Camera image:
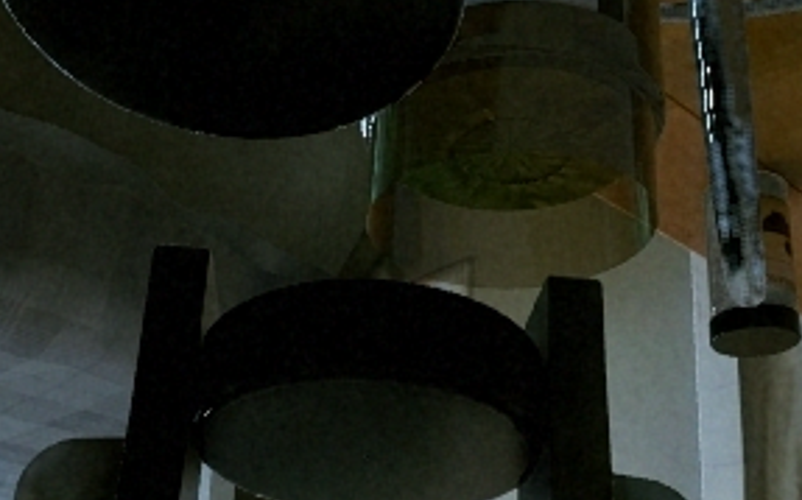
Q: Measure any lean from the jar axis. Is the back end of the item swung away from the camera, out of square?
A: No
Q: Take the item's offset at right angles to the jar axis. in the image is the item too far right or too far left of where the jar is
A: too far left
